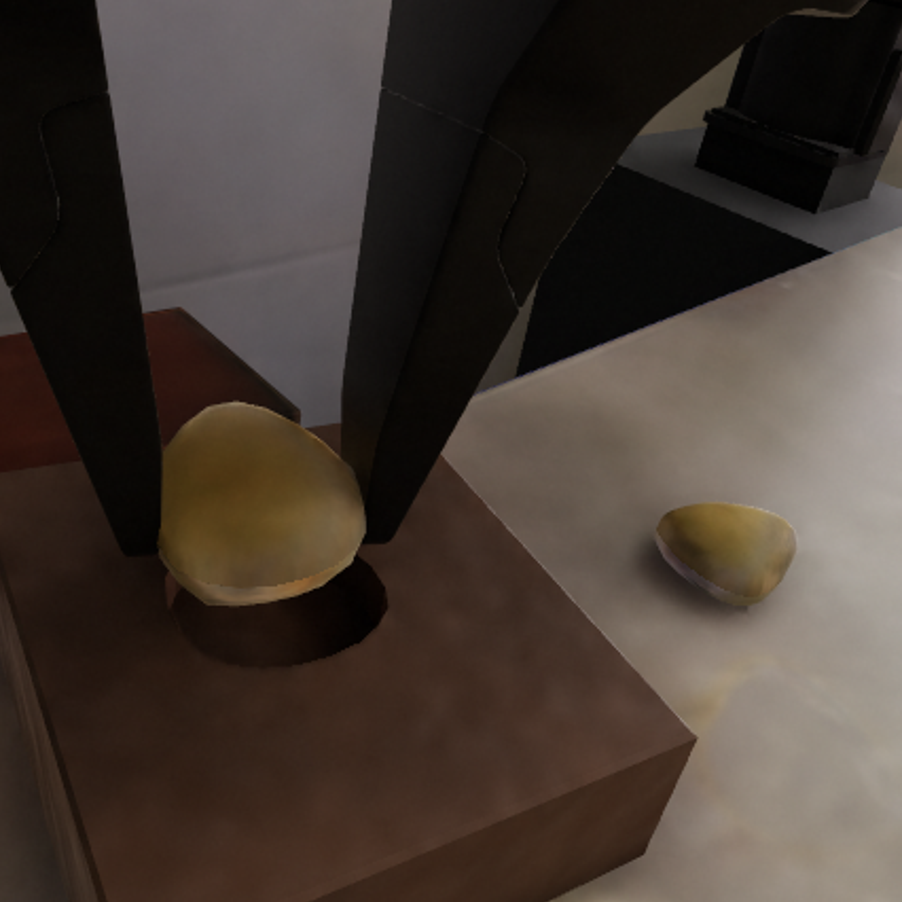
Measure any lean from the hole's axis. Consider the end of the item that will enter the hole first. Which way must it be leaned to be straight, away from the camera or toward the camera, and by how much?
Toward the camera, 7°
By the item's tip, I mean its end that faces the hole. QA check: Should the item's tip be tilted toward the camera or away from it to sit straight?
The tip should be tilted 7° toward the camera.
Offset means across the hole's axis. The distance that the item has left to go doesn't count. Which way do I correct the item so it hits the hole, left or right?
right
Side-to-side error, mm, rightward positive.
-3.5 mm
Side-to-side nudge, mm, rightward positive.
3.5 mm
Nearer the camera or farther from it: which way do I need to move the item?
Nearer the camera.
